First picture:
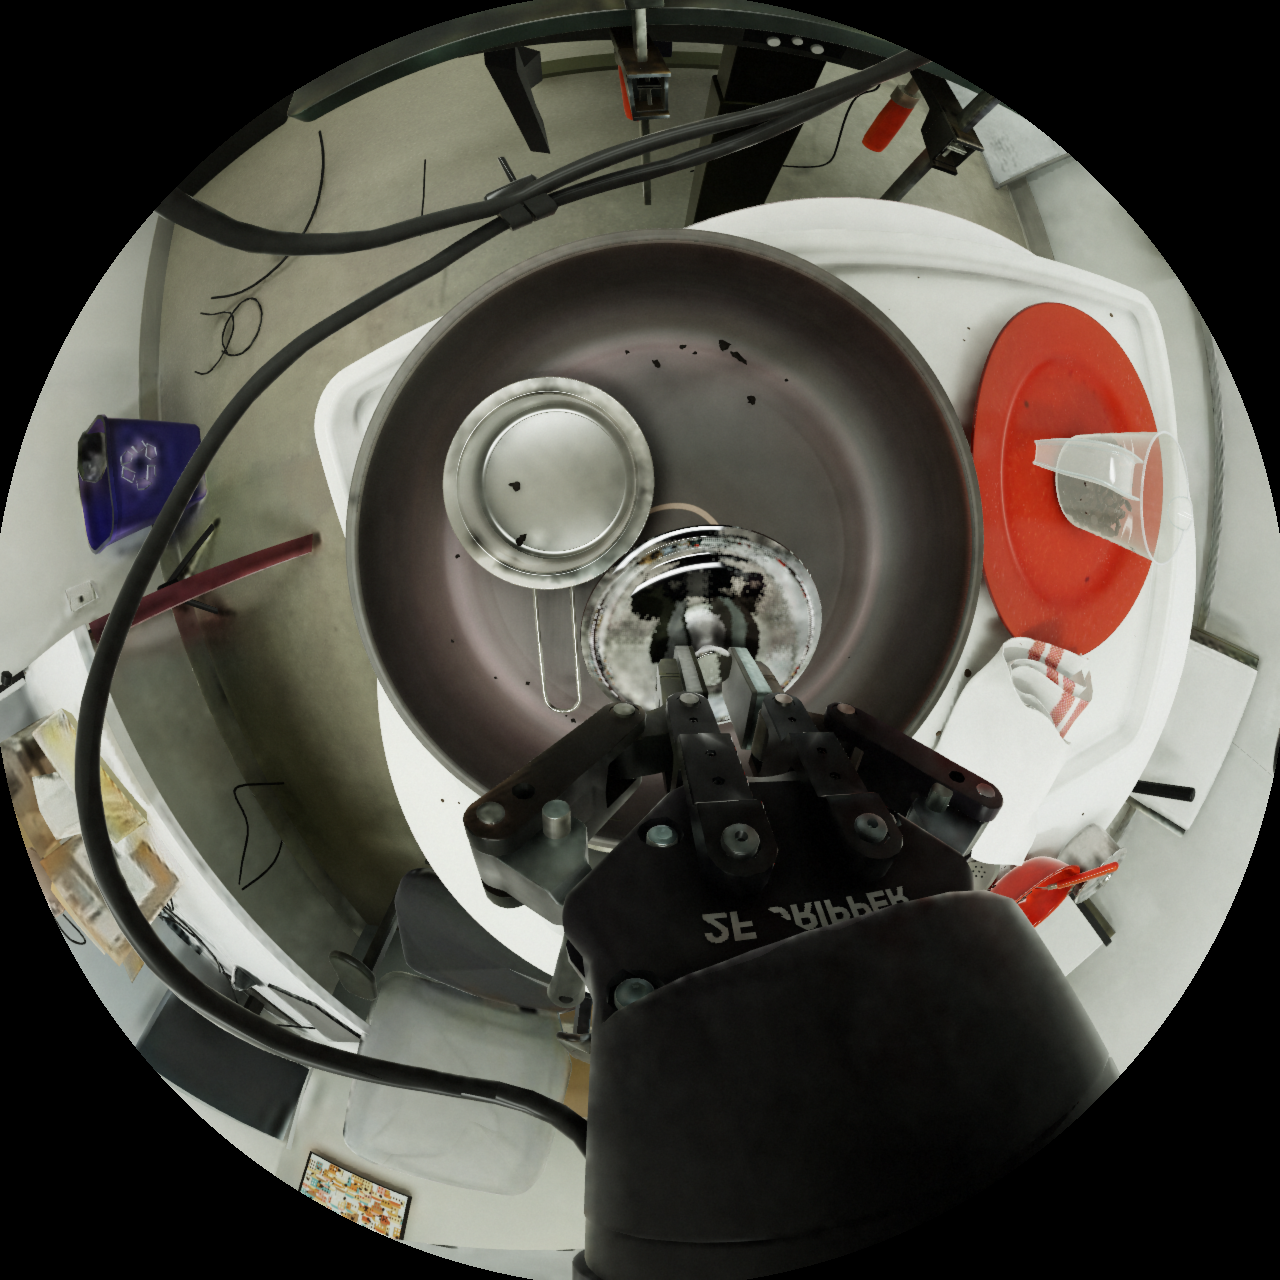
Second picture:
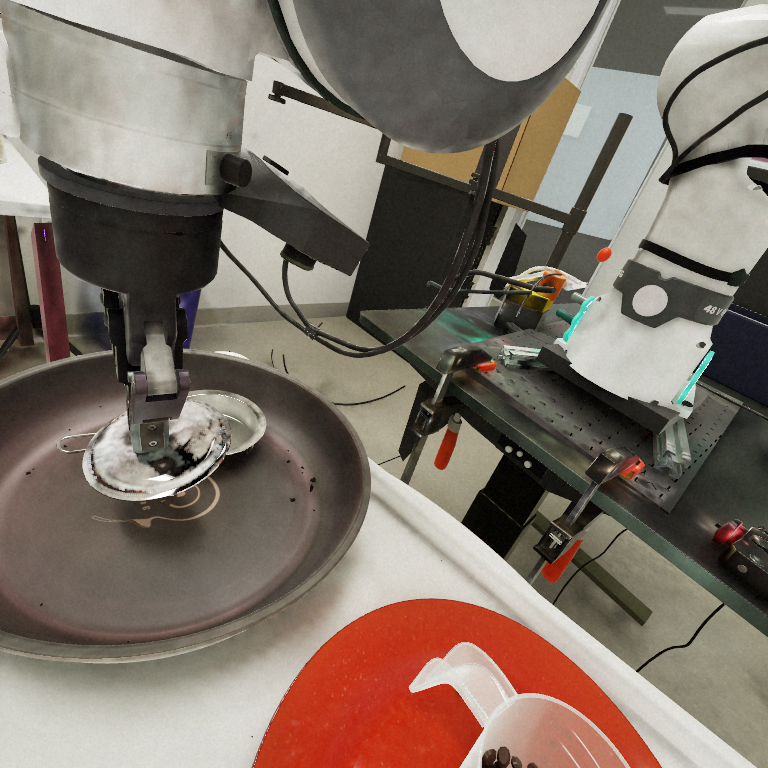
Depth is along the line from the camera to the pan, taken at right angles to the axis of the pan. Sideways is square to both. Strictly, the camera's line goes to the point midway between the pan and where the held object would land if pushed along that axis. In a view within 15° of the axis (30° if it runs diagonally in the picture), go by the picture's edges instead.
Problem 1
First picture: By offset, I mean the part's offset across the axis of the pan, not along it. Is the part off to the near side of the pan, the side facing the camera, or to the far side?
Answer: far

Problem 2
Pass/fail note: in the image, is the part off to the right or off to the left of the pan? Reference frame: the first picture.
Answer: Off to the right

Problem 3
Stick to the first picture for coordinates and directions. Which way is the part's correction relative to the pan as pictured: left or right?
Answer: Left

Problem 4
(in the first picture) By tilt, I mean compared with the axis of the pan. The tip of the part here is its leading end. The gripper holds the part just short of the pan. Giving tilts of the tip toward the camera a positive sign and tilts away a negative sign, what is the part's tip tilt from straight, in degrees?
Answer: +14°
